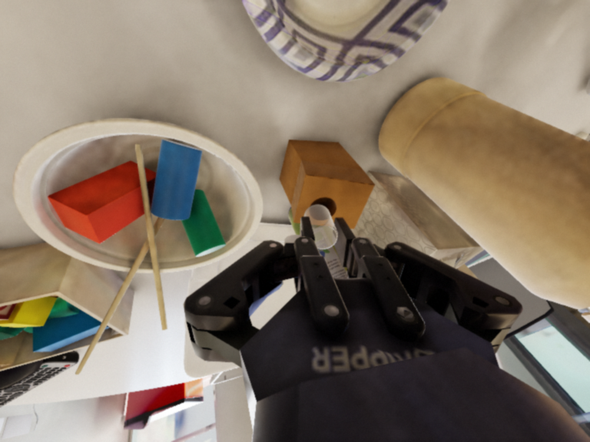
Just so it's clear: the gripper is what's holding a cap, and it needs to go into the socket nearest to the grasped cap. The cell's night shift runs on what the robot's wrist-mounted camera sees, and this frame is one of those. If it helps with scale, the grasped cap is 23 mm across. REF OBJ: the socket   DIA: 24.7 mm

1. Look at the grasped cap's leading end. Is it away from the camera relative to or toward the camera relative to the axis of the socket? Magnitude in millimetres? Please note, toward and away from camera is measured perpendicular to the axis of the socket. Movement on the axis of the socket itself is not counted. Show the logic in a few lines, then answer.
Leading end at (316, 216), socket at (322, 209)
Gap along the axis ≈ 4.8 mm
Pushed straight in, it lands at (316, 213)
Its miss has a component of 1.7 px away from the camera
Scale that way ≈ 0.9 px/mm
Offset = 1.7 / 0.9 = 1.9 mm
=> Away, 1.9 mm

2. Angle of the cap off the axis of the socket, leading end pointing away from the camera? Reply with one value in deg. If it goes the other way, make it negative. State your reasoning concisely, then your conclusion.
If it were straight, the cap would be seen about 38° from end-on
It's seen about 26° from end-on
Its tail end leans 38 - 26 = 12° toward the camera, so its leading end points away from the camera
=> 12
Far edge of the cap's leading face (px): (320, 227)
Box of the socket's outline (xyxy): [309, 197, 336, 220]
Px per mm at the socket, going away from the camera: 0.9
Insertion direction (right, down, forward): [-0.09, -0.60, 0.79]
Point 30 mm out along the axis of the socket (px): (330, 230)
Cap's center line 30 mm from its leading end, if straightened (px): (323, 239)
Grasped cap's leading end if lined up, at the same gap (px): (323, 212)
